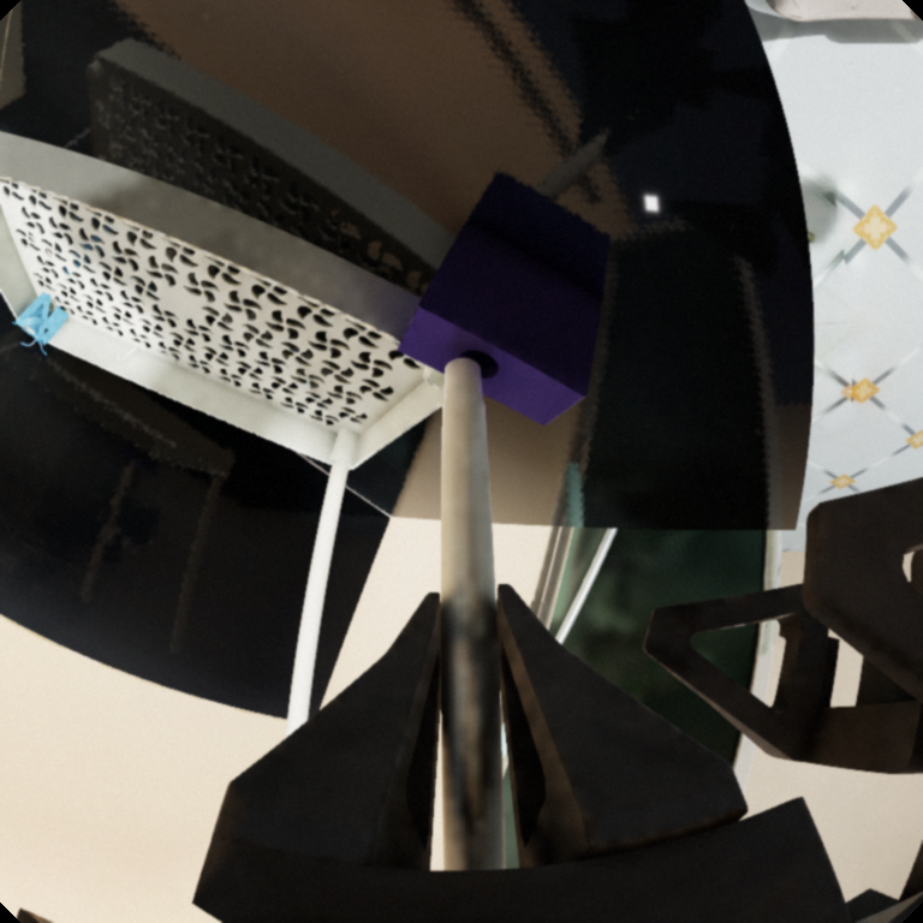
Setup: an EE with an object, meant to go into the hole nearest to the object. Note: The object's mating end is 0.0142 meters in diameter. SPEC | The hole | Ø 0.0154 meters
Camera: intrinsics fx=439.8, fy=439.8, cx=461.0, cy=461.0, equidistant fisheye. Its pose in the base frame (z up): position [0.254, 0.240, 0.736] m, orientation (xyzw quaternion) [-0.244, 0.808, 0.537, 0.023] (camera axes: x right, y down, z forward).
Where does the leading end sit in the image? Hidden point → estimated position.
[462, 368]

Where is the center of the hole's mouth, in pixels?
[478, 364]

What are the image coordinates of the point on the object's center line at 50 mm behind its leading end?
[465, 494]

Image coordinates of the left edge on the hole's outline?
[458, 357]

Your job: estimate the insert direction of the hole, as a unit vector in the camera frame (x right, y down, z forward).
[0.30, -0.86, 0.42]

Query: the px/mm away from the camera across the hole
1.7

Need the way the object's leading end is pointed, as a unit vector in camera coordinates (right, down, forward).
[-0.02, -0.86, 0.52]

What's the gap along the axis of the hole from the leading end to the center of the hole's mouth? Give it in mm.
4.9 mm

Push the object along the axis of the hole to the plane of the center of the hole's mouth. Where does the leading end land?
[466, 358]

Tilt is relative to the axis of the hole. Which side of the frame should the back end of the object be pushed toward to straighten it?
Left

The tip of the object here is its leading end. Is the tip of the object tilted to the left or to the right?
The tip is tilted to the left.

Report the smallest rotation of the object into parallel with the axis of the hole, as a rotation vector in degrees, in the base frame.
[-12, 15, 0]

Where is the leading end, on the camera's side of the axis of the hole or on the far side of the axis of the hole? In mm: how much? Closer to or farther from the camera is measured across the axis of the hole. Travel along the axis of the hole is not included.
Camera's side, 0.9 mm

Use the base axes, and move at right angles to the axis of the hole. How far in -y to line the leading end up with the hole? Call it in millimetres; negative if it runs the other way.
0.0

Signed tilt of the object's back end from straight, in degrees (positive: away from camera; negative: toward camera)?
-9°

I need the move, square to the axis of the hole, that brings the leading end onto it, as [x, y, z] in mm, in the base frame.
[-4.9, 0.0, 0.0]
